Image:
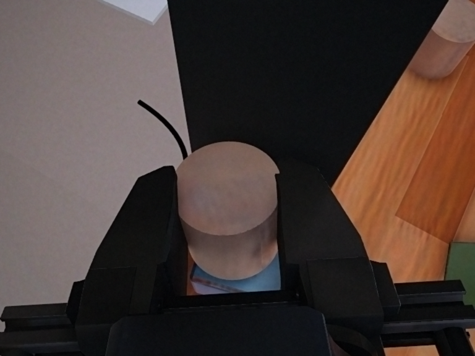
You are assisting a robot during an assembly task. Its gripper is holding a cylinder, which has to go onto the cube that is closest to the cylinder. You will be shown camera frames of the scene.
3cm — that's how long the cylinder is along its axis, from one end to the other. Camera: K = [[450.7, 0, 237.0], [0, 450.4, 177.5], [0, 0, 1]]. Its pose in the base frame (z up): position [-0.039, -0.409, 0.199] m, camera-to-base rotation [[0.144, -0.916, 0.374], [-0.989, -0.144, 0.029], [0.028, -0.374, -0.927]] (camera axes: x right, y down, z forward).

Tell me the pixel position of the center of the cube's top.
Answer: x=246, y=248
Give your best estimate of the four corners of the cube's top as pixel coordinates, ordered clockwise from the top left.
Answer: x=214, y=194, x=301, y=218, x=280, y=306, x=187, y=279
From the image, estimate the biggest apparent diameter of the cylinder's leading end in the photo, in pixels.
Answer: 93 px
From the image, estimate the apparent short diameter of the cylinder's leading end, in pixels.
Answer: 83 px
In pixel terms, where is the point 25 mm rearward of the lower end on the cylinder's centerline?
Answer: x=227, y=194
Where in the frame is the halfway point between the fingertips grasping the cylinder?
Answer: x=228, y=190
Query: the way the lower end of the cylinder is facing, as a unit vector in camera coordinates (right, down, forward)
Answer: [0.06, 0.56, 0.83]
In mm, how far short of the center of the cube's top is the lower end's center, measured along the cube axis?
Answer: Hard to tell when looking along the axis: probably 3 to 19 mm. A side view would help.
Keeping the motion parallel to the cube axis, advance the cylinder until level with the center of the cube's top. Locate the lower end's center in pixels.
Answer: x=233, y=241
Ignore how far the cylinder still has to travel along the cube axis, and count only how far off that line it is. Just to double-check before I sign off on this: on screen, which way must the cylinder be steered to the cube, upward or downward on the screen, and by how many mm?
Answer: Downward, 2.3 mm
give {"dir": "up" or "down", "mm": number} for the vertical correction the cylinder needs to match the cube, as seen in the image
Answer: {"dir": "down", "mm": 2.3}
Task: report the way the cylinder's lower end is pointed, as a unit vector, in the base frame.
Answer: [-0.19, -0.12, -0.97]
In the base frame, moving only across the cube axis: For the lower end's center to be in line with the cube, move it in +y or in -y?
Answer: -y
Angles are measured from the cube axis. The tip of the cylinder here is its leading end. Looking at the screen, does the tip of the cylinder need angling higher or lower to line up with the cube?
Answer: Higher
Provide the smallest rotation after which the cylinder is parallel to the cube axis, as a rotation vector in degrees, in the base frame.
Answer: [7, -11, 0]
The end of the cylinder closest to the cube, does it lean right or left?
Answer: It leans right.
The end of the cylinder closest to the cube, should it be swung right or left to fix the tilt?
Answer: It should be swung left.
